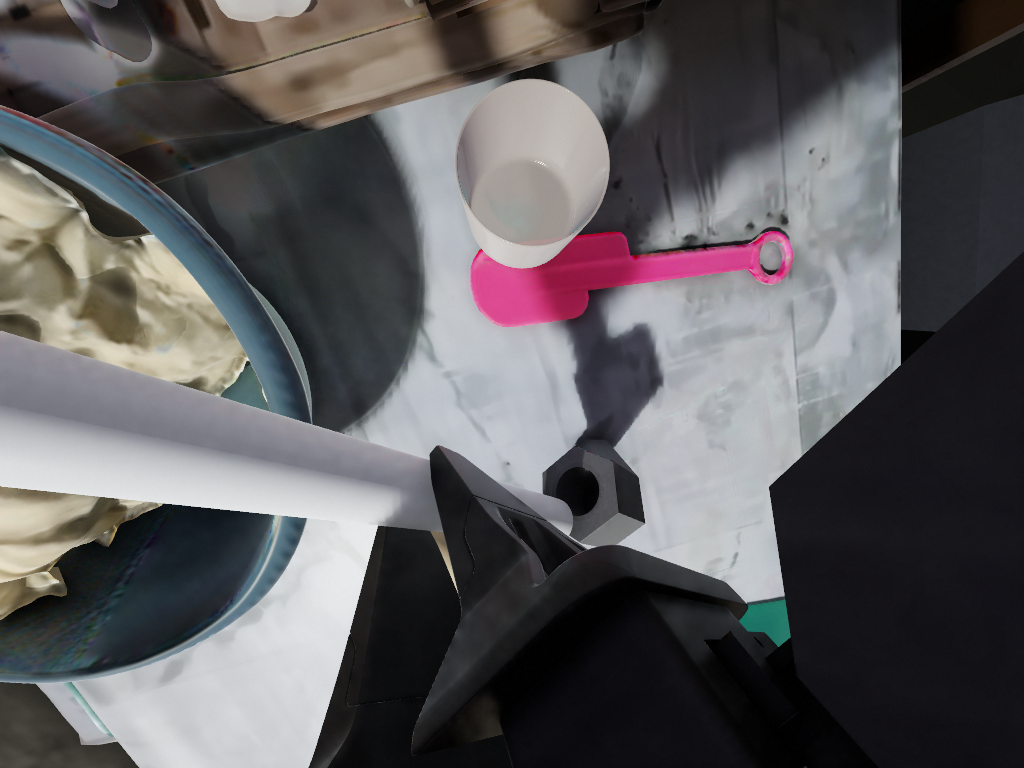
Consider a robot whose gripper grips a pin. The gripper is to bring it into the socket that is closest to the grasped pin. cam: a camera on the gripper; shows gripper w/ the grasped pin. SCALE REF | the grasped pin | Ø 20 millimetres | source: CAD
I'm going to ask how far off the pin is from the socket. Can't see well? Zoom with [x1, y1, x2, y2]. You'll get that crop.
[460, 430, 680, 650]
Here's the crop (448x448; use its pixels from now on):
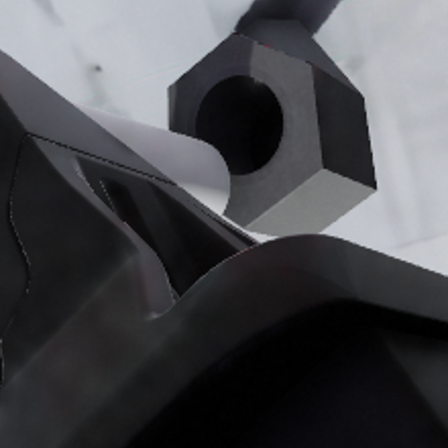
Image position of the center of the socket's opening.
[237, 123]
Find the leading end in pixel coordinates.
[192, 184]
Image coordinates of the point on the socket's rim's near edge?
[281, 137]
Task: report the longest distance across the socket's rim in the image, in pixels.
100
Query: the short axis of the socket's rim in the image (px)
87
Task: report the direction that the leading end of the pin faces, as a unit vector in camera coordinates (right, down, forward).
[0.58, 0.39, 0.72]
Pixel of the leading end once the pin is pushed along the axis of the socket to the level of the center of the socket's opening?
[199, 186]
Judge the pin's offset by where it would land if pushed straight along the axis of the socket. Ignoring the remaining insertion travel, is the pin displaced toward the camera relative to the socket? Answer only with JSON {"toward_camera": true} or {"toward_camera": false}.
{"toward_camera": false}
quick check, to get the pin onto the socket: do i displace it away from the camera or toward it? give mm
toward the camera, 5.6 mm
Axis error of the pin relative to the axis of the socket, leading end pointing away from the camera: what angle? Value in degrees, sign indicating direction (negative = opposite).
2
